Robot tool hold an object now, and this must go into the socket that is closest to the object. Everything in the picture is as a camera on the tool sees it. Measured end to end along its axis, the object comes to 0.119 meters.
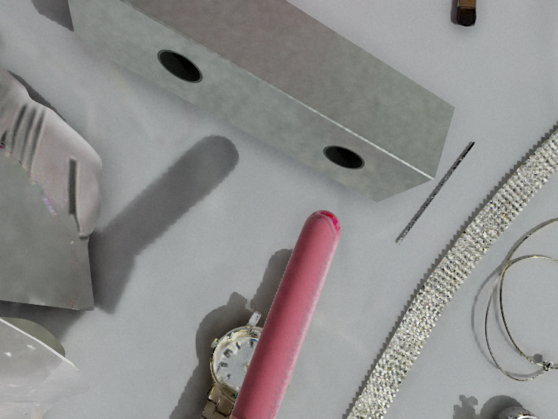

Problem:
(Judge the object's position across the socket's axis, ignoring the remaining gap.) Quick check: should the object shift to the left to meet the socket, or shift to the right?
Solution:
It should shift to the left.
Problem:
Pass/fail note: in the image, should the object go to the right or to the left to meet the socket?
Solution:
To the left
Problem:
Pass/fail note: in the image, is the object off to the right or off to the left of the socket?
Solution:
Off to the right
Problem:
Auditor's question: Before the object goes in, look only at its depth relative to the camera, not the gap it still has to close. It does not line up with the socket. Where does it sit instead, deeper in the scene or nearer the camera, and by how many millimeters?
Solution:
Deeper in the scene, 2 mm
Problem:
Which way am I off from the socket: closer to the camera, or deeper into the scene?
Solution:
Deeper into the scene.
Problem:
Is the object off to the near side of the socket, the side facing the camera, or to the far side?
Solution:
far
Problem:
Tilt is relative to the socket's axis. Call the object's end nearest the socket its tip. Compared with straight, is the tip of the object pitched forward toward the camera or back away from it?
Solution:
The tip is pitched back away from the camera.
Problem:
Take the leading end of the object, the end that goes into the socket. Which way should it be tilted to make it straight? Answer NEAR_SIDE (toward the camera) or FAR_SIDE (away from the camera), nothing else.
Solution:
NEAR_SIDE
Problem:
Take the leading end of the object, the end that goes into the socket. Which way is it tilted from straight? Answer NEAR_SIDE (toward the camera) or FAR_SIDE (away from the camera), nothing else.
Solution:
FAR_SIDE
